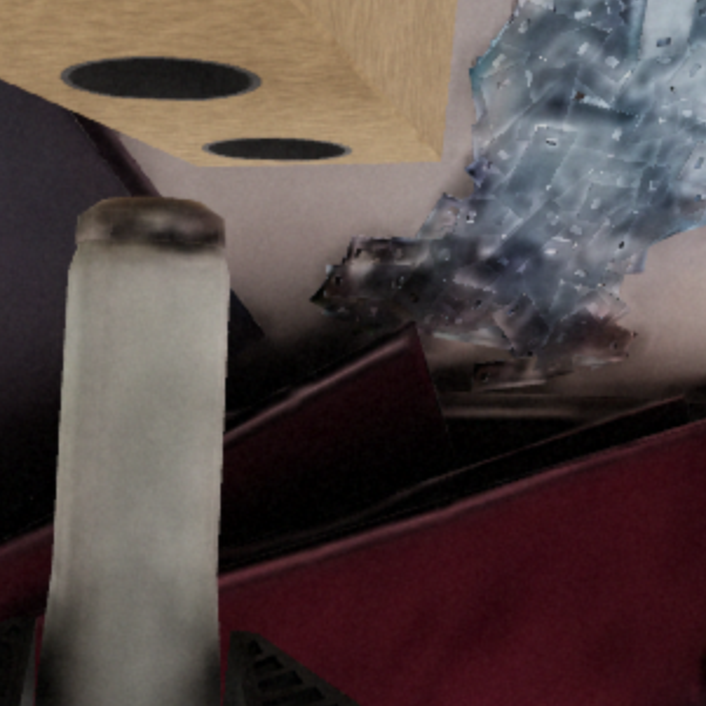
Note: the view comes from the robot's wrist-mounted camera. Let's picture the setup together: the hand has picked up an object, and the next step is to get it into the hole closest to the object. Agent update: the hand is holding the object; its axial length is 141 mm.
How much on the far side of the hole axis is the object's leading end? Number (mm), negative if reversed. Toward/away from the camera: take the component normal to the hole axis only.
-6.6

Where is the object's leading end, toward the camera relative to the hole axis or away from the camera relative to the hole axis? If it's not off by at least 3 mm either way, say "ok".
toward
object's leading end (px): [152, 203]
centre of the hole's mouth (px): [159, 81]
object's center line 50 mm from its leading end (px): [136, 519]
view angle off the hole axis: 78 degrees
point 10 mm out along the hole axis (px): [155, 145]
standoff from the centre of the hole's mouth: 19.8 mm
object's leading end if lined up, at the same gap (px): [151, 207]
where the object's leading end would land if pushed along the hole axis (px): [160, 71]
